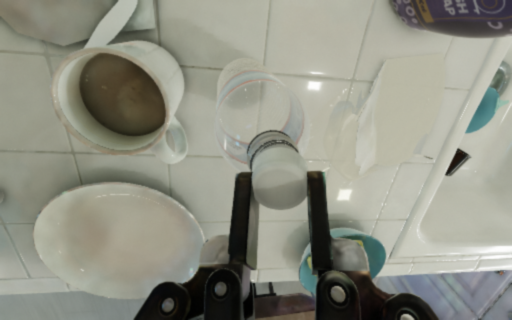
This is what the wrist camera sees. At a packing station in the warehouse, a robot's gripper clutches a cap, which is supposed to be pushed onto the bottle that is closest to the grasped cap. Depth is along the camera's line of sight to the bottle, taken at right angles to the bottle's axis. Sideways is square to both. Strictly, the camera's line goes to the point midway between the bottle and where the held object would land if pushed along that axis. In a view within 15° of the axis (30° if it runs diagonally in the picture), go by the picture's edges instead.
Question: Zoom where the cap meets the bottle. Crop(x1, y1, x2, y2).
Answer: crop(240, 110, 340, 210)
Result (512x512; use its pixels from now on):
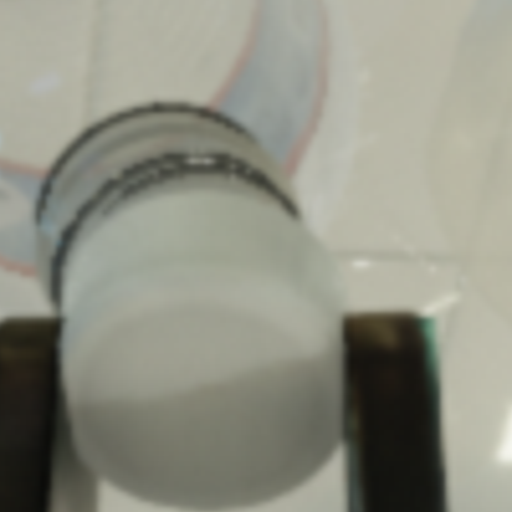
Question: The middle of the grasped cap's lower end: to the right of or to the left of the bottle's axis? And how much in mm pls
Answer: Right, 0.7 mm
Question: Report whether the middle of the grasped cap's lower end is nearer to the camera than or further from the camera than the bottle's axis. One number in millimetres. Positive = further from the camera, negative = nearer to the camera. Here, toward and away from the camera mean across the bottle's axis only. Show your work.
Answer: Leading end at (204, 315), bottle at (191, 300)
Gap along the axis ≈ 5.2 mm
Pushed straight on, it lands at (193, 286)
Its miss has a component of 12.4 px nearer to the camera
Scale that way ≈ 9.01 px/mm
Offset = 12.4 / 9.01 = 1.4 mm
So: -1.4
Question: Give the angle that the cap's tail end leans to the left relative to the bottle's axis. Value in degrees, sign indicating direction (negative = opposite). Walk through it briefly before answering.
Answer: Leading end at (204, 315)
10 mm back along its center line: (201, 383)
If it were straight, that would be at (229, 376)
The difference has a component of 29.0 px to the left
At about 12.0 px/mm, that's 29.0 / 12.0 = 2.4 mm
Its tail end leans asin(2.4 / 10) = 14° that way, so its leading end points to the right
So: 14
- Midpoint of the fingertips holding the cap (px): (206, 361)
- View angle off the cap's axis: 35°
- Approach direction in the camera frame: [-0.12, -0.47, 0.87]
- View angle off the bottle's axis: 33°
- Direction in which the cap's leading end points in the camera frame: [0.11, -0.53, 0.84]
